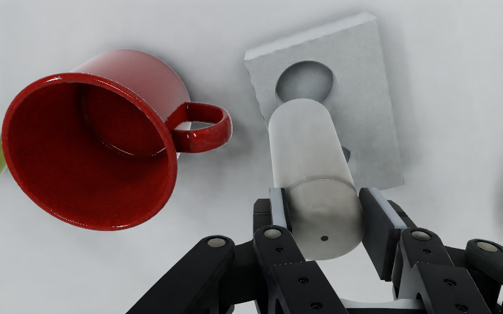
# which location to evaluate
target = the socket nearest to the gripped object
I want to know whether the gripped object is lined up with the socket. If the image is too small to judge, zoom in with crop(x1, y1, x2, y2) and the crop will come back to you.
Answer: crop(120, 0, 430, 310)
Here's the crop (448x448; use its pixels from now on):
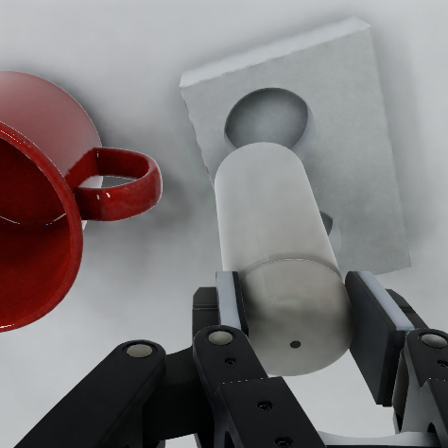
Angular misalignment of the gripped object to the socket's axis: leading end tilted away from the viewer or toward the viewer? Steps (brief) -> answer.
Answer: If it were straight, the gripped object would be seen about 23° from end-on
It's seen about 34° from end-on
Its rear end leans 34 - 23 = 11° away from the viewer, so its leading end points toward the viewer
Answer: Toward
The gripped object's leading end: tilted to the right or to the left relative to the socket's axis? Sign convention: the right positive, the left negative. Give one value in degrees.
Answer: 0
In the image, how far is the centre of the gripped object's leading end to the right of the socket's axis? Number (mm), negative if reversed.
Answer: -8.3
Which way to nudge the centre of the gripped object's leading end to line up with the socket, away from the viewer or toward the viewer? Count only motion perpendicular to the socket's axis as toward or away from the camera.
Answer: Toward
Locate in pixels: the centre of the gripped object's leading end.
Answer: (259, 179)
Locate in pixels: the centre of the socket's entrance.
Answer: (269, 132)
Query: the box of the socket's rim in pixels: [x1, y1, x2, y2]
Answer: [224, 87, 315, 174]
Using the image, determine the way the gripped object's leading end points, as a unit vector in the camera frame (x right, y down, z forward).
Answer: [-0.02, -0.62, 0.78]
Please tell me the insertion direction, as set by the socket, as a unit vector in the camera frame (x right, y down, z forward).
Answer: [0.04, -0.47, 0.88]
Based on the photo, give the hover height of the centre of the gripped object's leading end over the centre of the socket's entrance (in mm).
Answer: 11.5
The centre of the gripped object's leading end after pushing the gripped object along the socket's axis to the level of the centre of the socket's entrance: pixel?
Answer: (257, 168)
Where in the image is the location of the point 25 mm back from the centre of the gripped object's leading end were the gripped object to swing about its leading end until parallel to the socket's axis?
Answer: (263, 205)
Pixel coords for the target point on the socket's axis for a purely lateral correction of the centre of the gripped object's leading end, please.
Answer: (272, 142)
